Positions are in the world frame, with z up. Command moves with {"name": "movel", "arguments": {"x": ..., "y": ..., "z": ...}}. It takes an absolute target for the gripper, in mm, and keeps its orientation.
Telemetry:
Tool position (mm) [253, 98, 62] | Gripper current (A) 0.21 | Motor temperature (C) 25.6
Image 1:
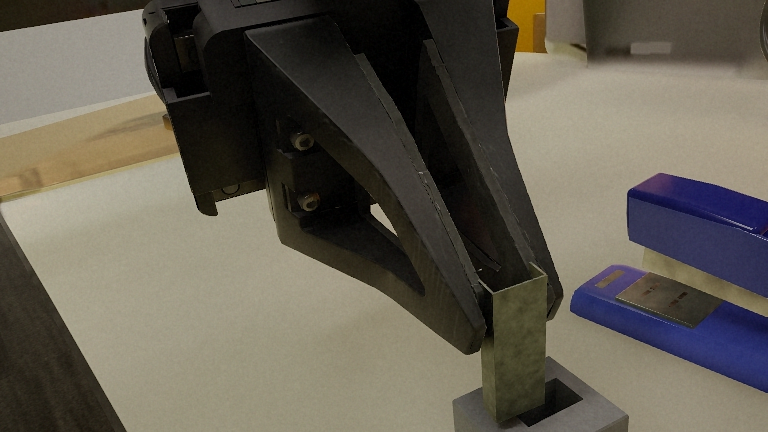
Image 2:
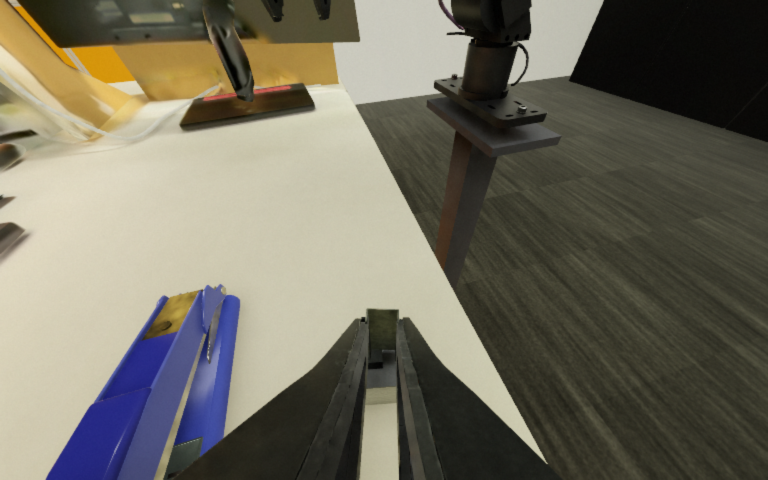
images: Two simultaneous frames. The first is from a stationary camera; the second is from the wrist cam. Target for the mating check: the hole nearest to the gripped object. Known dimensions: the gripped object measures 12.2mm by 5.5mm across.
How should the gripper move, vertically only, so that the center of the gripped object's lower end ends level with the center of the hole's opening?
{"name": "movel", "arguments": {"x": 253, "y": 98, "z": 59}}
